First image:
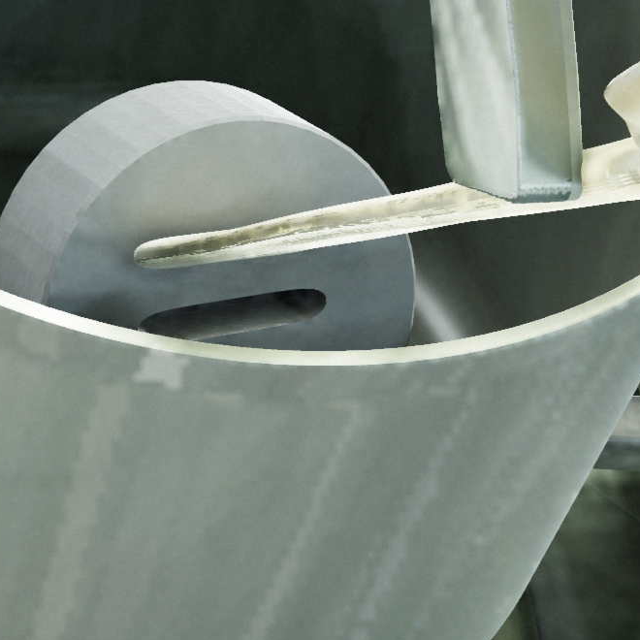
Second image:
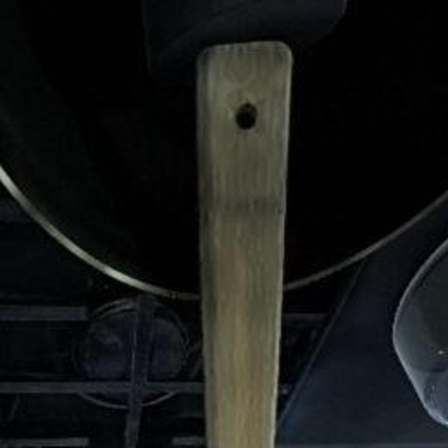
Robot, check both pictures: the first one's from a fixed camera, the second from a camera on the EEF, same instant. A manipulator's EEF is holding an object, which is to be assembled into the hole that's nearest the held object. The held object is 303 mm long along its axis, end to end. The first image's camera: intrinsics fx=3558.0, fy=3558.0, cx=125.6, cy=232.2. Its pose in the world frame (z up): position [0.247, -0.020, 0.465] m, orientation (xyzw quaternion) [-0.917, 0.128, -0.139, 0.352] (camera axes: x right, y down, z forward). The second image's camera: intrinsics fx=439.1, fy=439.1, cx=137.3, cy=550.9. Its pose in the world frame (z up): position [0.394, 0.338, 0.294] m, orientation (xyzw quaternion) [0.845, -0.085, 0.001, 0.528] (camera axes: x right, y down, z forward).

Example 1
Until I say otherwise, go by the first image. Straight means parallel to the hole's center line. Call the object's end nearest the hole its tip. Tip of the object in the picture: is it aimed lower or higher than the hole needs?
lower
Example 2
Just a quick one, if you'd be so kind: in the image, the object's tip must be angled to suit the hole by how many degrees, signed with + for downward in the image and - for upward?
-20°
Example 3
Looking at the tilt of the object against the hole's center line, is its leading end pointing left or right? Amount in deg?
Right, 7°
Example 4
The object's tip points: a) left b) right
b
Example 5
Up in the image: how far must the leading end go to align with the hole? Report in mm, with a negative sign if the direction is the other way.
-11.8
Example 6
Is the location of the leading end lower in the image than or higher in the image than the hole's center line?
Higher
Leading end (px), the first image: x=225, y=246
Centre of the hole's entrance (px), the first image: x=232, y=316
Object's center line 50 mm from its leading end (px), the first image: x=328, y=218
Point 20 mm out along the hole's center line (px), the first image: x=289, y=357
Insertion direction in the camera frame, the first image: [-0.37, -0.26, 0.89]
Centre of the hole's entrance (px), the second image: x=241, y=47
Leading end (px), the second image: x=242, y=49
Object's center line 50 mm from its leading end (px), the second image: x=243, y=239
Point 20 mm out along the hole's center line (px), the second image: x=244, y=132
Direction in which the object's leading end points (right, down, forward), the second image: [-0.06, -0.98, -0.21]
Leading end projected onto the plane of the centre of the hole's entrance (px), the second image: x=242, y=32
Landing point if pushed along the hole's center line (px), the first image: x=216, y=239
